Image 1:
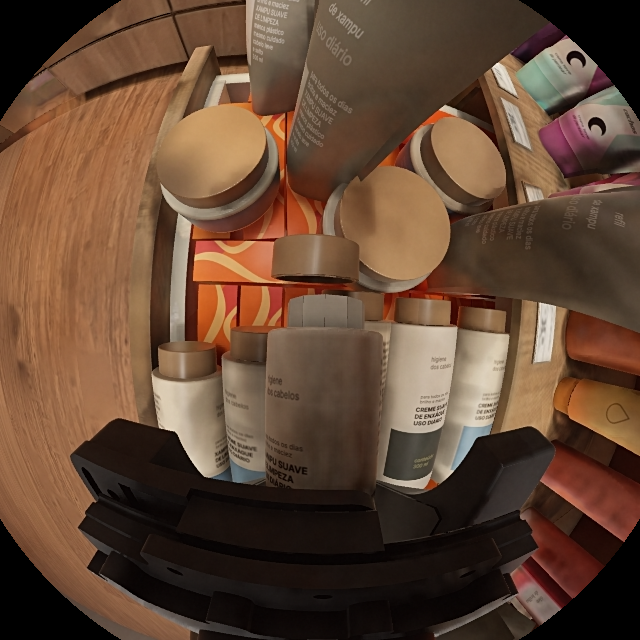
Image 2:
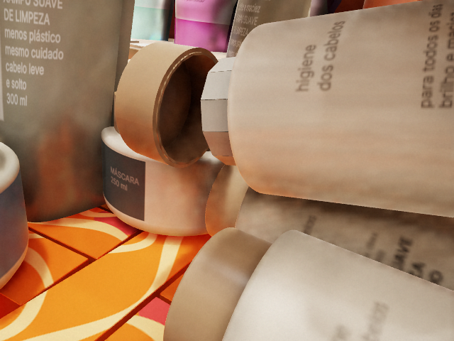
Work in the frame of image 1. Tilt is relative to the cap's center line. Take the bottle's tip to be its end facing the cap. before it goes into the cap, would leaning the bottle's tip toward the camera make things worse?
no
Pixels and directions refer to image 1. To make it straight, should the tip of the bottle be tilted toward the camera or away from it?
The tip should be tilted 12.7° toward the camera.
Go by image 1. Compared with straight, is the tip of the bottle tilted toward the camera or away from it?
The tip is tilted 12.7° away from the camera.
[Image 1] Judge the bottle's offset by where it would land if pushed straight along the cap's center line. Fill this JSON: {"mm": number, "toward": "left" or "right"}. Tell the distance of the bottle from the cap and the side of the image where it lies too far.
{"mm": 6, "toward": "right"}
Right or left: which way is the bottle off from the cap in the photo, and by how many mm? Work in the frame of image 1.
Right, 6 mm
